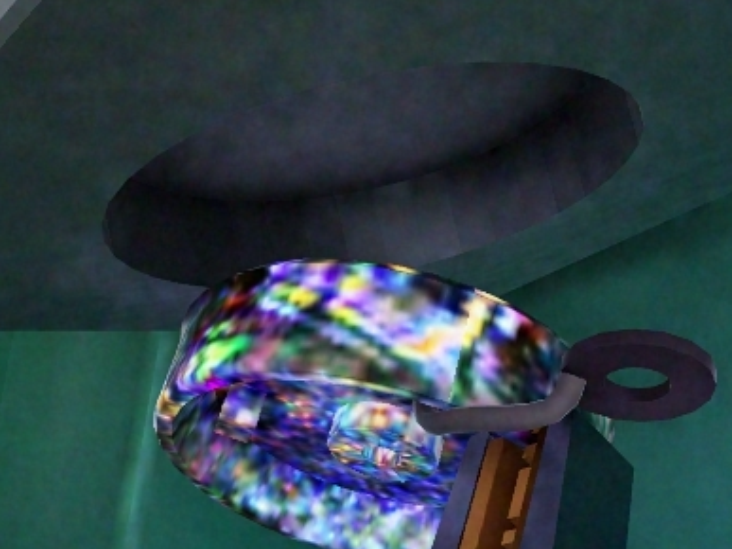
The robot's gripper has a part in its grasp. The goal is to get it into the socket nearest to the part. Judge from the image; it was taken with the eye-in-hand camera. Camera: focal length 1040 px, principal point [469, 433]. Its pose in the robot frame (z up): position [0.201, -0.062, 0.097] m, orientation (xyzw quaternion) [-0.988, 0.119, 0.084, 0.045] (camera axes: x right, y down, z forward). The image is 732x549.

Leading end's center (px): [400, 385]
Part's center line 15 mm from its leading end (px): [380, 461]
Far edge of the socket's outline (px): [394, 271]
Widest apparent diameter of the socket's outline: 554 px
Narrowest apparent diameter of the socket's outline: 197 px
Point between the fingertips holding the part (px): [550, 454]
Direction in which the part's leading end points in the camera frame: [0.19, -0.87, 0.45]
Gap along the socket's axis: 21.2 mm
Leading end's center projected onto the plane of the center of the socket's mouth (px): [373, 268]
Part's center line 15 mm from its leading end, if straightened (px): [419, 469]

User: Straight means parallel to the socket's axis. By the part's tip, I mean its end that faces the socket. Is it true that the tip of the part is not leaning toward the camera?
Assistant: Yes

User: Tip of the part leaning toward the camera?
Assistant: No

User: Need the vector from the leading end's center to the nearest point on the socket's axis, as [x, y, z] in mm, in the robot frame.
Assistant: [10.2, 0.0, 31.9]

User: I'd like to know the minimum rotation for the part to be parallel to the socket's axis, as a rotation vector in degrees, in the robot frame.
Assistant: [25, 0, 20]

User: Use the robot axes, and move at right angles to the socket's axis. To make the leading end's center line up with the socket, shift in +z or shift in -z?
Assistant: +z

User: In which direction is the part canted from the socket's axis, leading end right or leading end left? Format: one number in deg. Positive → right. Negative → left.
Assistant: 23.7

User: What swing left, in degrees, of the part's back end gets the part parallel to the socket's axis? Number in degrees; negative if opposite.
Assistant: -23.7

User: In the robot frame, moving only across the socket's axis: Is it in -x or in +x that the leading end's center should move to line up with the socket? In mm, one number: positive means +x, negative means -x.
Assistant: 10.2

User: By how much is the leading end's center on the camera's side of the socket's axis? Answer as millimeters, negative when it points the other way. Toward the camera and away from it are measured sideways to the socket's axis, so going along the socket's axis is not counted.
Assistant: -33.3

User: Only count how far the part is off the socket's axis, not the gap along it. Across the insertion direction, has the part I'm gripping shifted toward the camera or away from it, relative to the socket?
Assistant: It has shifted away from the camera.
